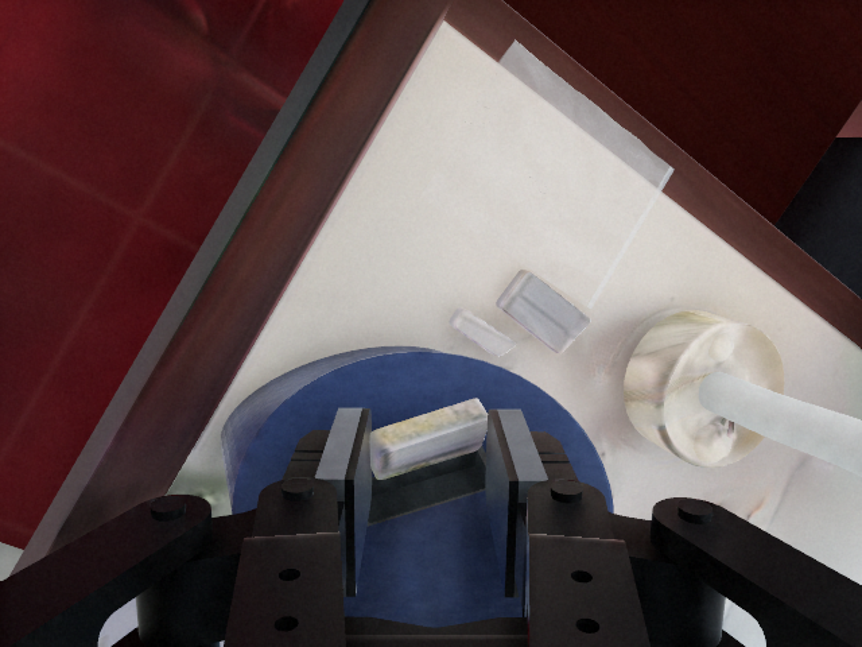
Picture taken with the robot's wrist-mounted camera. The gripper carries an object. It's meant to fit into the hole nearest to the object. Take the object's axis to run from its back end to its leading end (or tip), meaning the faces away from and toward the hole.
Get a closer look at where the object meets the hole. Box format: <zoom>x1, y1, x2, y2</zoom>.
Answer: <zoom>330, 340, 580, 590</zoom>
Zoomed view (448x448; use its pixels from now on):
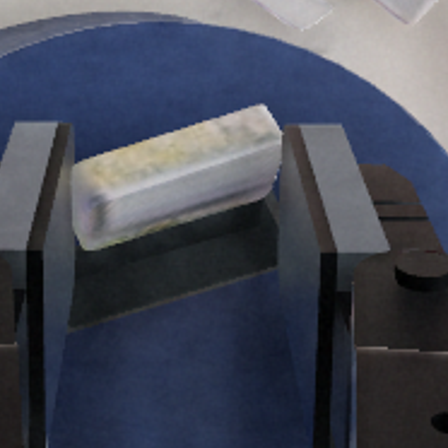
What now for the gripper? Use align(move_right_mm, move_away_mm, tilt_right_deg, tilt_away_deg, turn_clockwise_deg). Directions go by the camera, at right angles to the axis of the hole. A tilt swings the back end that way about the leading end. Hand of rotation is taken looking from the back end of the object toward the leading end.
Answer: align(0.0, -0.1, 0, 0, 3)
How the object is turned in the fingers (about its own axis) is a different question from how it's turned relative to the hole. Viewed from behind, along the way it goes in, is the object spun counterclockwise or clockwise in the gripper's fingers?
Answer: counterclockwise
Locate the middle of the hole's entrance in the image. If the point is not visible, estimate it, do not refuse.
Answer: (169, 259)
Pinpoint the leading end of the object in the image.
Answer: (172, 209)
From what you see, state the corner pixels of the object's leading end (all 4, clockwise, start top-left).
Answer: (70, 221), (251, 161), (272, 197), (88, 260)
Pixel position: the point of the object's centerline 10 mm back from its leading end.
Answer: (175, 158)
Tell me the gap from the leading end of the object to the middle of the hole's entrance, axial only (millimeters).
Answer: 11 mm
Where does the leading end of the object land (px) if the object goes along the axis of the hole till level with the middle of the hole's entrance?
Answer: (169, 259)
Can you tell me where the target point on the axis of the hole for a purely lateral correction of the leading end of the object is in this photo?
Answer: (172, 209)
